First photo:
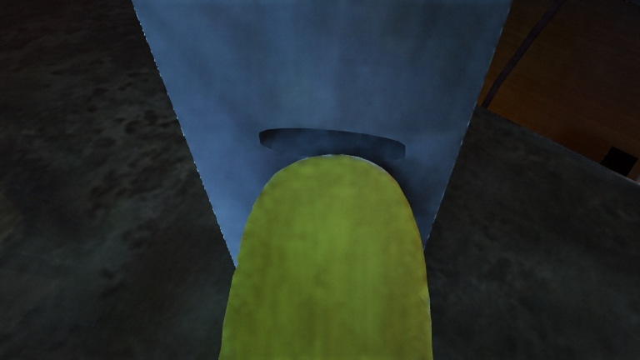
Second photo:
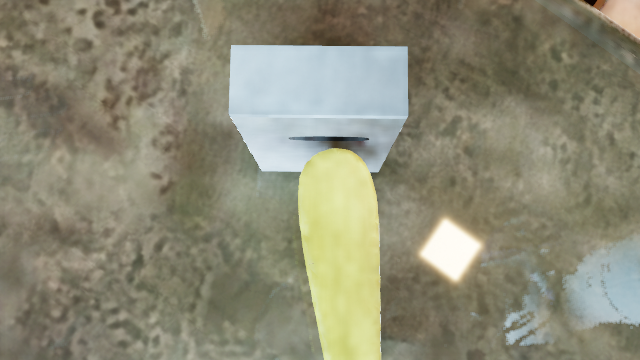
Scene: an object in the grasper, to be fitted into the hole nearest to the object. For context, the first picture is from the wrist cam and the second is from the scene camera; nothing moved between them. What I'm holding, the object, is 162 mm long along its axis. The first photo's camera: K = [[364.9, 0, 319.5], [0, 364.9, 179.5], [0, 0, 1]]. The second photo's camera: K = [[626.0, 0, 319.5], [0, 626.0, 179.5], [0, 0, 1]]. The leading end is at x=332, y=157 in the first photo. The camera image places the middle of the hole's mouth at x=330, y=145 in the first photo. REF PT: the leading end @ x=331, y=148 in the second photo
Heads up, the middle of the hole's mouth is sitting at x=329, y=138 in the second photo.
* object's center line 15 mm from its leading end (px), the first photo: x=332, y=244
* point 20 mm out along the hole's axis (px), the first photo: x=307, y=256
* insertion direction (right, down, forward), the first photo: [0.16, -0.73, 0.66]
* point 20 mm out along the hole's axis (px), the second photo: x=328, y=208
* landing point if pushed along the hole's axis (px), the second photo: x=331, y=138
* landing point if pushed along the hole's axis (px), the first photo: x=335, y=145
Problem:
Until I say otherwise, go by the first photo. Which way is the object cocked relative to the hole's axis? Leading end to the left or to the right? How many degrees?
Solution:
8 deg left
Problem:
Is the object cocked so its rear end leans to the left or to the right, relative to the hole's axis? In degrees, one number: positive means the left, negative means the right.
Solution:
-8
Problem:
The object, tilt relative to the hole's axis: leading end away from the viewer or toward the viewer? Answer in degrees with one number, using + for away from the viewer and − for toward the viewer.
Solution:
0
